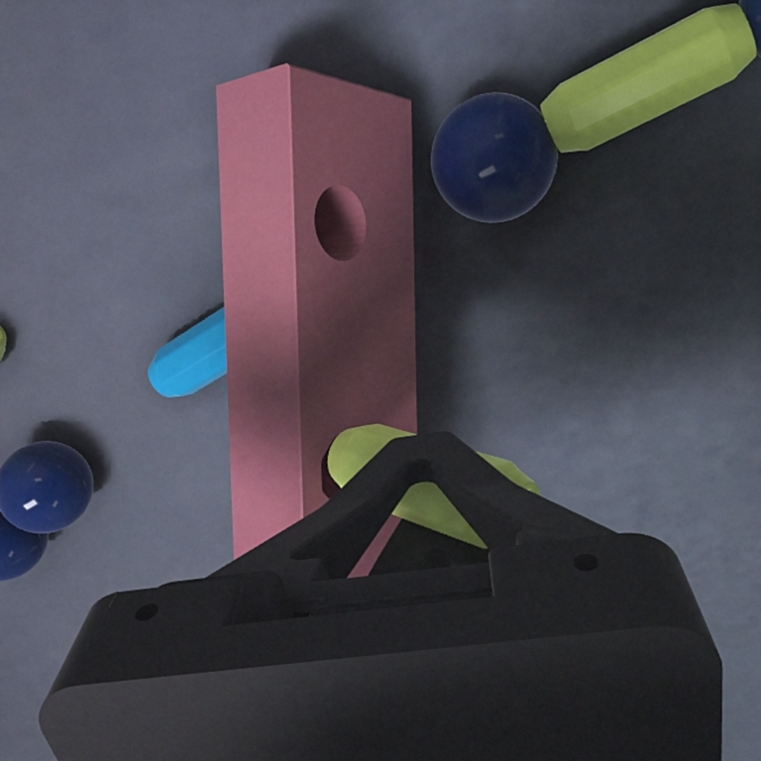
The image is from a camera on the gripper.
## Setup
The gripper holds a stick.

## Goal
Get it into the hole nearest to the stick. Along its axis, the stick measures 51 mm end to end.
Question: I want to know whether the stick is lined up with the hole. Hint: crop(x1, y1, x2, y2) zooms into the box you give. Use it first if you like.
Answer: crop(260, 340, 440, 520)
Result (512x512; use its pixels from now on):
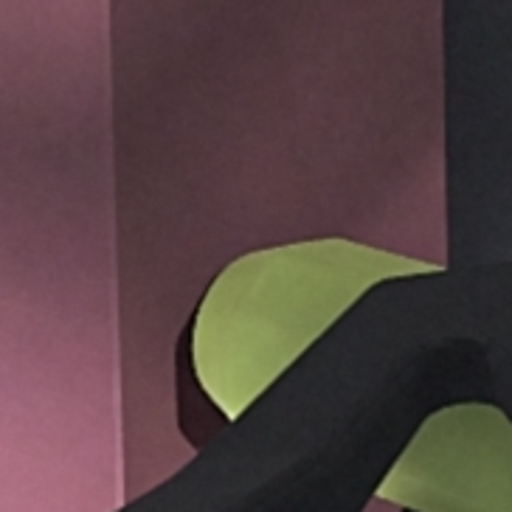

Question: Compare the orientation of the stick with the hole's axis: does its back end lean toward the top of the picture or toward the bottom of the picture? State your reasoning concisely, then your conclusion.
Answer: Leading end at x=246, y=327
10 mm back along its center line: x=331, y=355
If it were straight, that would be at x=332, y=339
The difference has a component of 15.9 px toward the bottom of the picture
At about 11.87 px/mm, that's 15.9 / 11.87 = 1.3 mm
Its back end leans asin(1.3 / 10) = 7° that way, so its leading end points toward the top of the picture
Final answer: down

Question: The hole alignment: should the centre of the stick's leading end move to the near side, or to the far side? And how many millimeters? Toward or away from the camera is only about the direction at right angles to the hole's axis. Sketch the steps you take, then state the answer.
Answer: Leading end at x=246, y=327, hole at x=248, y=368
Gap along the axis ≈ 5.4 mm
Pushed straight in, it lands at x=202, y=321
Its miss has a component of 53.1 px to the near side
Scale that way ≈ 7.58 px/mm
Offset = 53.1 / 7.58 = 7.0 mm
Final answer: far side, 7.0 mm

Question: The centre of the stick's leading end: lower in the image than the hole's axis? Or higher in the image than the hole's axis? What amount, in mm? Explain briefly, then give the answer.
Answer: Leading end at x=246, y=327, hole at x=248, y=368
Gap along the axis ≈ 5.4 mm
Pushed straight in, it lands at x=202, y=321
Its miss has a component of 40.0 px toward the top of the picture
Scale that way ≈ 11.16 px/mm
Offset = 40.0 / 11.16 = 3.6 mm
Final answer: higher, 3.6 mm

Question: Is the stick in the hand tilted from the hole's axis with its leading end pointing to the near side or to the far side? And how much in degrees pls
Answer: near side, 2°
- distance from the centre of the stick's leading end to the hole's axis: 7.9 mm
